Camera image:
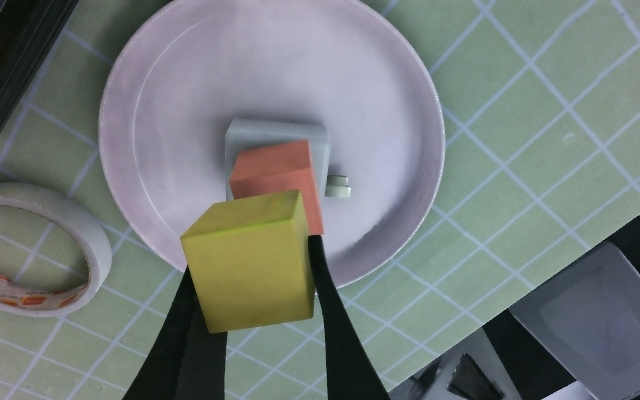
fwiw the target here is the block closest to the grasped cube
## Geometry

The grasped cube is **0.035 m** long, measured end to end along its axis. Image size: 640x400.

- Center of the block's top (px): [278, 209]
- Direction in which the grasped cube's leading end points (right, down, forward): [0.02, -0.28, 0.96]
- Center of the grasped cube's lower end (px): [266, 236]
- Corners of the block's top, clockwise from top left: [227, 181], [310, 166], [324, 235], [249, 248]
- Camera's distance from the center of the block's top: 16.9 cm
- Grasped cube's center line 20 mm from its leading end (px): [257, 258]

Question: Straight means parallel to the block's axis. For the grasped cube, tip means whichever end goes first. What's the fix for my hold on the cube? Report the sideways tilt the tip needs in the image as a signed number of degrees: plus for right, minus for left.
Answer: -6°

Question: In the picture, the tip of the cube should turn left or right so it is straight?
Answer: left
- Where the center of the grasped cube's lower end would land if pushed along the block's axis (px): [269, 208]
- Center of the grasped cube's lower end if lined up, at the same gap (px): [276, 237]
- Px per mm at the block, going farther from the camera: 2.0
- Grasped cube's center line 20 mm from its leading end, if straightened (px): [262, 269]

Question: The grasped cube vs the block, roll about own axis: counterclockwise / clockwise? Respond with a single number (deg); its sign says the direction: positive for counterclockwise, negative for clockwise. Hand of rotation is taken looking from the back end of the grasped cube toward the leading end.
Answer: 0

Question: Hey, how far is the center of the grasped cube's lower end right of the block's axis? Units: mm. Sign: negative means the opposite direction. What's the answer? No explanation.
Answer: -3.9

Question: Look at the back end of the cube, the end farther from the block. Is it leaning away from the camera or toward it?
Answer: Toward it

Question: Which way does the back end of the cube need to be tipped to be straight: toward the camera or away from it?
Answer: The back end needs to be tipped away from the camera.

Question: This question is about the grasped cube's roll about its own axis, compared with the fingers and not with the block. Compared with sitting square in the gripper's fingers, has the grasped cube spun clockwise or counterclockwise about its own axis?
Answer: Counterclockwise
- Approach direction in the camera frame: [-0.05, -0.48, 0.87]
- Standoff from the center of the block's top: 21.6 mm
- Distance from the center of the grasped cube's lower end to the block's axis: 3.9 mm
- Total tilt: 13 degrees
